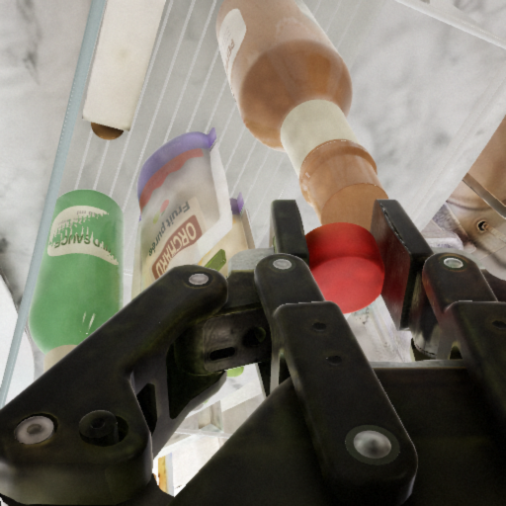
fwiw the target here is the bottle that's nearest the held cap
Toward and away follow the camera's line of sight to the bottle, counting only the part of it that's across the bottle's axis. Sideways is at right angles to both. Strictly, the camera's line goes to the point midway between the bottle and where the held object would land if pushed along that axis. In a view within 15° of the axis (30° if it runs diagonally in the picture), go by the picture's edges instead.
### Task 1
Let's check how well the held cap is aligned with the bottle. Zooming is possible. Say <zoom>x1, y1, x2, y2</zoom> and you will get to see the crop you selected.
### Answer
<zoom>210, 100, 440, 330</zoom>
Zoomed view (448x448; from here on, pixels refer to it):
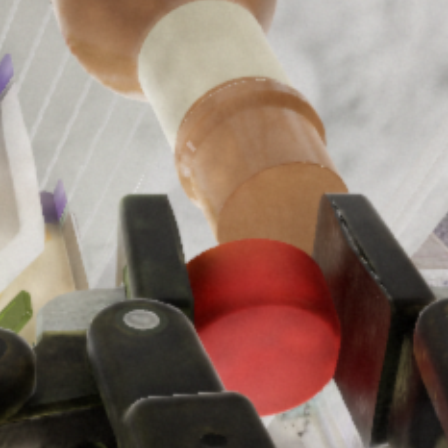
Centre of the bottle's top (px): (283, 221)
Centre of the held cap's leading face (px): (243, 302)
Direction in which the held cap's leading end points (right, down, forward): [-0.03, -0.69, 0.72]
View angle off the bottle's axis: 40.4°
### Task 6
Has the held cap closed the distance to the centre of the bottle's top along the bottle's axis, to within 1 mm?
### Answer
No
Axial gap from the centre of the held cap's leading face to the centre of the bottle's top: 18.9 mm
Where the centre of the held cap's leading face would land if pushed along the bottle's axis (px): (214, 227)
